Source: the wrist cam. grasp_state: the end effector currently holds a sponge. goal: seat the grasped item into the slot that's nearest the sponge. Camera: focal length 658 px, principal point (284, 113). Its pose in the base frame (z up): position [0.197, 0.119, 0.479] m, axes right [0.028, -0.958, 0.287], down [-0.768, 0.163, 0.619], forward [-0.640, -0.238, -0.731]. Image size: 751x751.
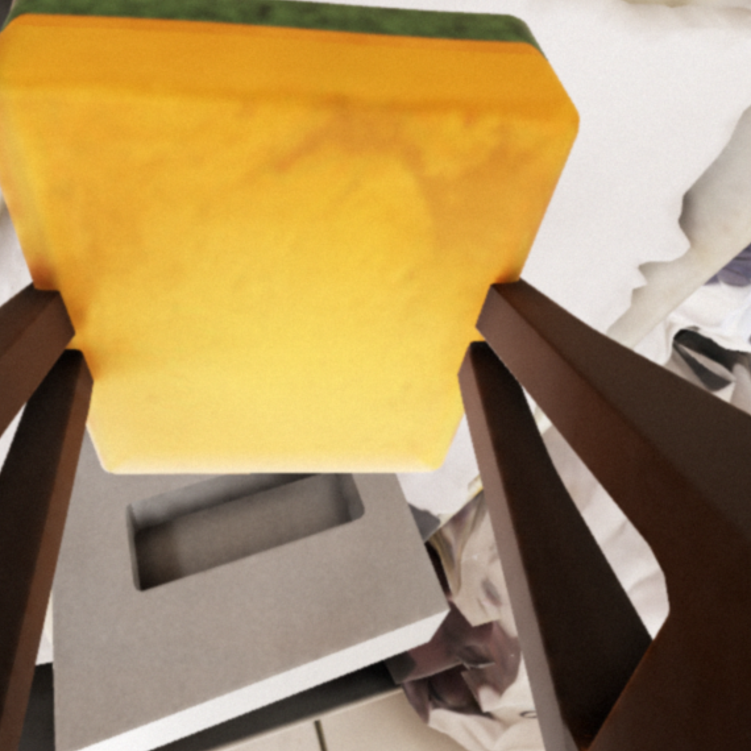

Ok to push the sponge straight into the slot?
Not yet. Turn the sponge 15.5 degrees anticlockwise, as seen from its back end. Move the sponge 7.2 mm to the left and 13.9 mm away from the viewer. Then push it straight in.
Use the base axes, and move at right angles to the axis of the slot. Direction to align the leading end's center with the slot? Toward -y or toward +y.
+y
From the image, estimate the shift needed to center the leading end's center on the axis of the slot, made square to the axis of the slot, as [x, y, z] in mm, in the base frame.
[0.0, 3.4, -15.3]
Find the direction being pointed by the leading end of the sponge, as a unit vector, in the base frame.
[-1.00, 0.00, -0.02]
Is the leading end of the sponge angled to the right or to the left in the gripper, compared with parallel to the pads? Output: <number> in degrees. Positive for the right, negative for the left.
-1.3
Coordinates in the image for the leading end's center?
(273, 424)
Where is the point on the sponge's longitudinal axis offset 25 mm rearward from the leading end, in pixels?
(275, 368)
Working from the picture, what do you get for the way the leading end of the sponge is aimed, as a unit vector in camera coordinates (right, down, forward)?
[-0.03, 0.76, 0.65]
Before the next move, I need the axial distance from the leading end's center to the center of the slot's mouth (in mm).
90.0
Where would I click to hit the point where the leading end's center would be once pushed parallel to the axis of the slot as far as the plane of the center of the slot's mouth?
(268, 559)
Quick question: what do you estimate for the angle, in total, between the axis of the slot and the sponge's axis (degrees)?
0.9
